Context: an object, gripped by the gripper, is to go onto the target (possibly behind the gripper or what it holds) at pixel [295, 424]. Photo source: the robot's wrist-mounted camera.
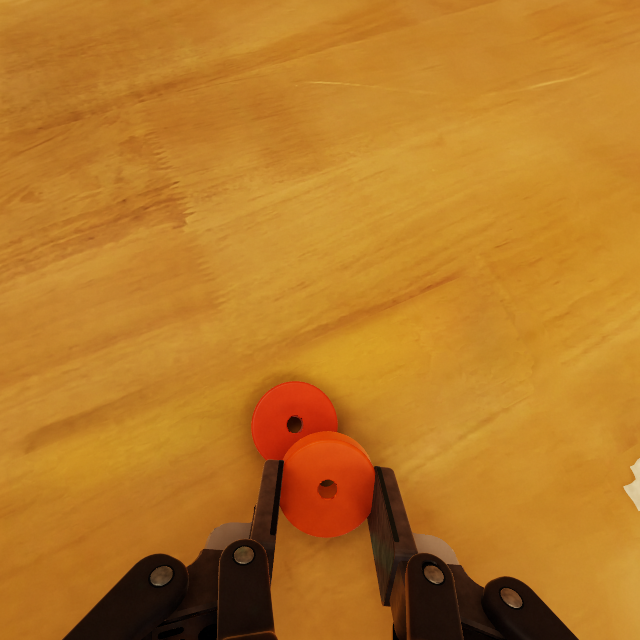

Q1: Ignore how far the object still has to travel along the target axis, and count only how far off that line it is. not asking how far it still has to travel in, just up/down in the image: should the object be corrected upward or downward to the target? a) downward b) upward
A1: b
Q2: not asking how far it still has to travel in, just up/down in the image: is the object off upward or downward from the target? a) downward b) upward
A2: a
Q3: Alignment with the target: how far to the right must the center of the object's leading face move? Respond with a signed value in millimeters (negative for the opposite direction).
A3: -11
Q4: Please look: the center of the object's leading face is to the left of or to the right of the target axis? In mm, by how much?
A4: right, 11 mm
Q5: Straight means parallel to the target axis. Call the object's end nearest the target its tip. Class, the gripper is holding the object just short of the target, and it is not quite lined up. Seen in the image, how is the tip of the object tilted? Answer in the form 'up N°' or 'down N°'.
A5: up 19°
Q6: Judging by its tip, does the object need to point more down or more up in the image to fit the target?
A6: down
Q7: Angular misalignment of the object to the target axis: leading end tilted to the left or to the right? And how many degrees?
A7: right, 5°
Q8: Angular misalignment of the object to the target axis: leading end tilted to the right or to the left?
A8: right
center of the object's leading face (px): (326, 477)
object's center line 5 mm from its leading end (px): (326, 483)
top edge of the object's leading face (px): (326, 430)
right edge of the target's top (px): (338, 424)
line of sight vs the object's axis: 25°
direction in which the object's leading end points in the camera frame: [-0.05, -0.05, 1.00]
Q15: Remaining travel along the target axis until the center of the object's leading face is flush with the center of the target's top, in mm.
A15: Can't tell exactly when looking along the axis: about 0 to 18 mm. A side view would help.
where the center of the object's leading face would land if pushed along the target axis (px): (322, 474)
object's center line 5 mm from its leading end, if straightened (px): (328, 478)
